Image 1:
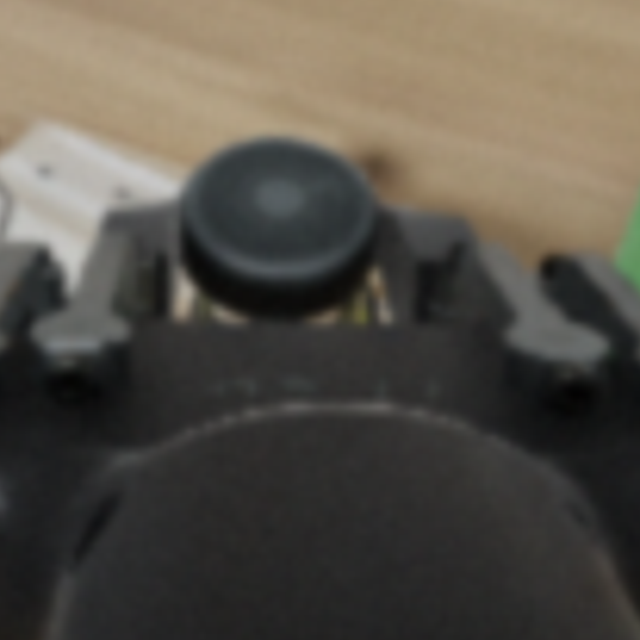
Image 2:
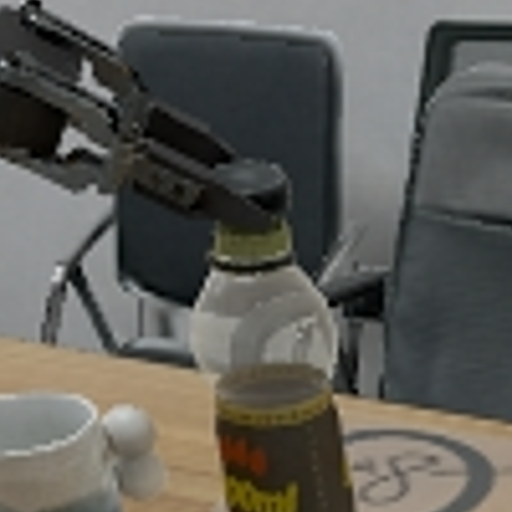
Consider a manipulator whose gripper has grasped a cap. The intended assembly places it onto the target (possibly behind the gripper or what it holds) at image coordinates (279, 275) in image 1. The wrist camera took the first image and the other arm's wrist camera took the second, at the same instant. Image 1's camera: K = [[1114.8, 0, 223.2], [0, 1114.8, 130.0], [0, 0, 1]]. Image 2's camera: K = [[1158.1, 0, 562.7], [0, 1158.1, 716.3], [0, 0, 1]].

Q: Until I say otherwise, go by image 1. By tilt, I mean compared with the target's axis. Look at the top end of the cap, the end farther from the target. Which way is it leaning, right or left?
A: Right

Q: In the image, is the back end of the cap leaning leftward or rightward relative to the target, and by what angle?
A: Rightward, 7°

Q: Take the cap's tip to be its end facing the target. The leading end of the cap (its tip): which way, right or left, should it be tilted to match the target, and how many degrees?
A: Right, 7°
